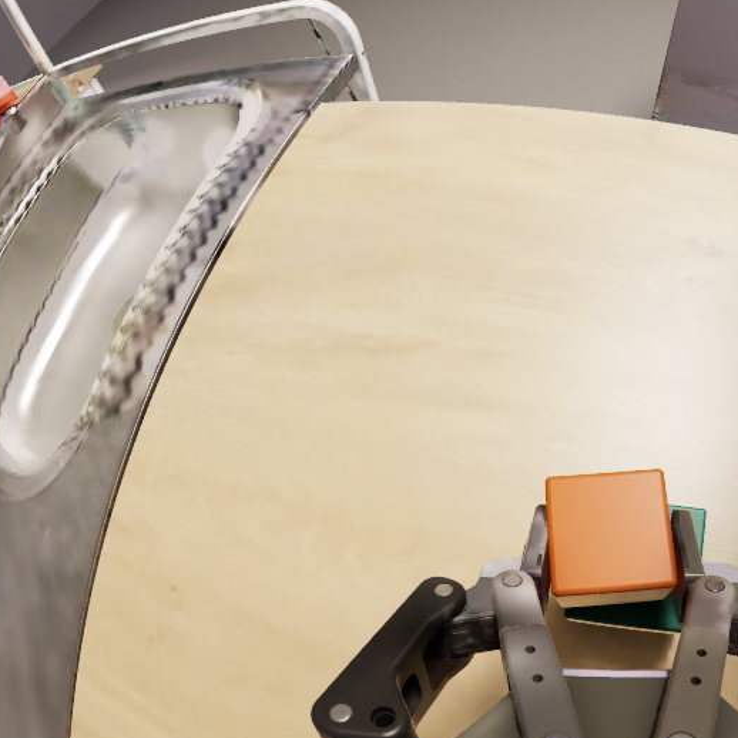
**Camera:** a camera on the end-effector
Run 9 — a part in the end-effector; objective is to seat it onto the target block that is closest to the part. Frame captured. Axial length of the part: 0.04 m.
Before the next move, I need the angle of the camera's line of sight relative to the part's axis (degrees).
11 degrees
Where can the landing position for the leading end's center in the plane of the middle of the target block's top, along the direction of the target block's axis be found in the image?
x=607, y=555
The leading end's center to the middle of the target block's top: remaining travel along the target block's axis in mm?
Hard to tell from nearly end-on: probably 1 to 24 mm. A look from the side would settle it.
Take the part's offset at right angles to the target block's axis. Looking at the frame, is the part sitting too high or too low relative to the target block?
Too high
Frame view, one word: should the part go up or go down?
down
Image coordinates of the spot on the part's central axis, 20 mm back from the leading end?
x=609, y=543
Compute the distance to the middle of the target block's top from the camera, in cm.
22.1 cm
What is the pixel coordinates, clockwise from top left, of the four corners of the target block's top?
x=582, y=491, x=707, y=508, x=695, y=634, x=562, y=618
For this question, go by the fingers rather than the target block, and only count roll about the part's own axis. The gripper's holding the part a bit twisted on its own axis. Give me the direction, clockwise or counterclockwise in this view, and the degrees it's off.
Counterclockwise, 6°
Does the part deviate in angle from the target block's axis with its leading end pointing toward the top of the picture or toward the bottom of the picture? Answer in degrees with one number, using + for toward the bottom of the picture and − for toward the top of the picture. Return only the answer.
3
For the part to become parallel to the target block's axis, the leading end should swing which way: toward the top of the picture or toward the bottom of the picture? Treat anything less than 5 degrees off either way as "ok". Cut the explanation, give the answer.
ok
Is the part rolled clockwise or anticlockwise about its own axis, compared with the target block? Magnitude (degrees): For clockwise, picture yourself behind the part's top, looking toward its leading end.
Anticlockwise, 13 degrees
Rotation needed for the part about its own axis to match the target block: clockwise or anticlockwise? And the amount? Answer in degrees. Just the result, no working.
Clockwise, 13 degrees
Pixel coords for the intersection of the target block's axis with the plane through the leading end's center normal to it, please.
x=638, y=561
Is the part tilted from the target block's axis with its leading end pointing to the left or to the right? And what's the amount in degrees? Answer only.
0 degrees
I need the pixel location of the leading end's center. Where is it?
x=608, y=554
